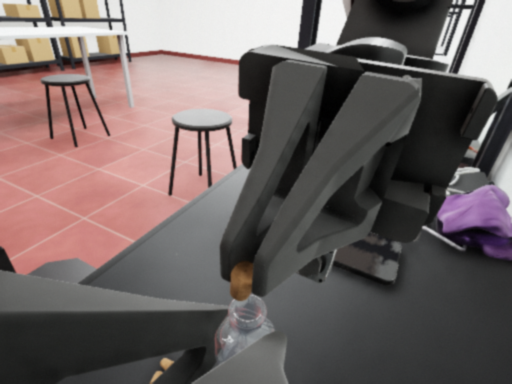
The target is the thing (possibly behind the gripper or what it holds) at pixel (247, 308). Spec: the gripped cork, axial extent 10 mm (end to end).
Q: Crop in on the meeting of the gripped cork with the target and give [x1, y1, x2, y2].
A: [190, 250, 290, 350]
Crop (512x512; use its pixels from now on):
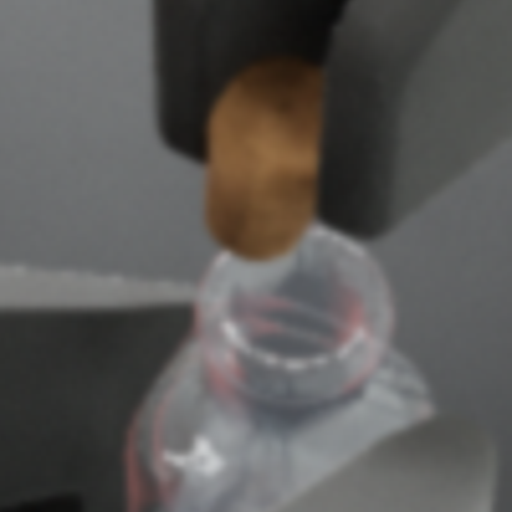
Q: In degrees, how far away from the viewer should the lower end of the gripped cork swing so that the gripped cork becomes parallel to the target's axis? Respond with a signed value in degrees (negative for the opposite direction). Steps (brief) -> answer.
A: If it were straight, the gripped cork would be seen about 40° from end-on
It's seen about 37° from end-on
Its rear end leans 40 - 37 = 3° toward the viewer, so its lower end points away from the viewer
=> -3
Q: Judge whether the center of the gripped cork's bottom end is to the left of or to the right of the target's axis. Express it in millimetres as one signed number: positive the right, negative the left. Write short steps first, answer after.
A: Lower end at x=250, y=225, target at x=296, y=297
Gap along the axis ≈ 1.1 mm
Pushed straight in, it lands at x=249, y=239
Its miss has a component of 49.5 px to the left
Scale that way ≈ 18.67 px/mm
Offset = 49.5 / 18.67 = 2.7 mm
=> -2.7
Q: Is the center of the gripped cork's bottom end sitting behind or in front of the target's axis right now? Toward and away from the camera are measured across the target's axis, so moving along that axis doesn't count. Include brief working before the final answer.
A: Lower end at x=250, y=225, target at x=296, y=297
Gap along the axis ≈ 1.1 mm
Pushed straight in, it lands at x=249, y=239
Its miss has a component of 55.7 px away from the viewer
Scale that way ≈ 15.64 px/mm
Offset = 55.7 / 15.64 = 3.6 mm
=> Behind
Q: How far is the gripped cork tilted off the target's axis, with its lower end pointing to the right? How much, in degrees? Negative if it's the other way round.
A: -12
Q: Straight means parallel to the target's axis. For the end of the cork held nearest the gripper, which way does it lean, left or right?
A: right
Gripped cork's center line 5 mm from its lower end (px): x=271, y=168
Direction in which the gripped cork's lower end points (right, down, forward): [-0.26, 0.79, 0.56]
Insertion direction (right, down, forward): [-0.05, 0.85, 0.52]
